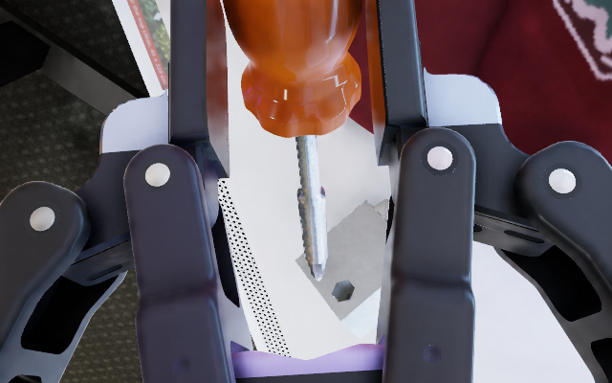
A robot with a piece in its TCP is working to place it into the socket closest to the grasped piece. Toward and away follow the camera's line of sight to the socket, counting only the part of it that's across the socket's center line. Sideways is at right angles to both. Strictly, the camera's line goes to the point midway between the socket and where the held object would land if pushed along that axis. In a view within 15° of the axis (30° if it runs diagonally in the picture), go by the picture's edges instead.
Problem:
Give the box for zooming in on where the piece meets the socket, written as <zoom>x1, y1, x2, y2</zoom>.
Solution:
<zoom>260, 230, 390, 360</zoom>
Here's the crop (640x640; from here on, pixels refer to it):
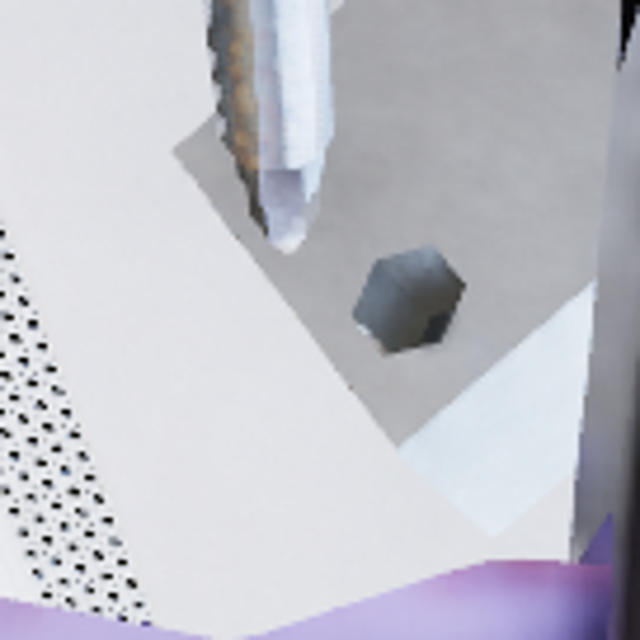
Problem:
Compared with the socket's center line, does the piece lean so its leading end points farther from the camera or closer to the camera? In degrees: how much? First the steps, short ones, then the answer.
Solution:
Leading end at (287, 244)
30 mm back along its center line: (271, 64)
If it were straight, that would be at (129, 90)
The difference has a component of 66.8 px closer to the camera
At about 11.19 px/mm, that's 66.8 / 11.19 = 6.0 mm
Its rear end leans asin(6.0 / 30) = 12° that way, so its leading end points farther from the camera
=> farther, 12°
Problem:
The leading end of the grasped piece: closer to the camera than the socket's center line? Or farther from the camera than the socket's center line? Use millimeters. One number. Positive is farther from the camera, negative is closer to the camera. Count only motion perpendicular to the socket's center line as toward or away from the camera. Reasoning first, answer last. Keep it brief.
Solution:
Leading end at (287, 244), socket at (408, 300)
Gap along the axis ≈ 16.9 mm
Pushed straight in, it lands at (364, 319)
Its miss has a component of 18.7 px farther from the camera
Scale that way ≈ 10.31 px/mm
Offset = 18.7 / 10.31 = 1.8 mm
=> +1.8
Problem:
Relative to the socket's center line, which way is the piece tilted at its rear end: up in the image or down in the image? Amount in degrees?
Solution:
up, 17°
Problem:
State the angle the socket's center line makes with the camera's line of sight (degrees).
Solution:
30°
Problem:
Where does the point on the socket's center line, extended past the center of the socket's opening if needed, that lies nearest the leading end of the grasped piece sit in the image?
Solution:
(334, 224)
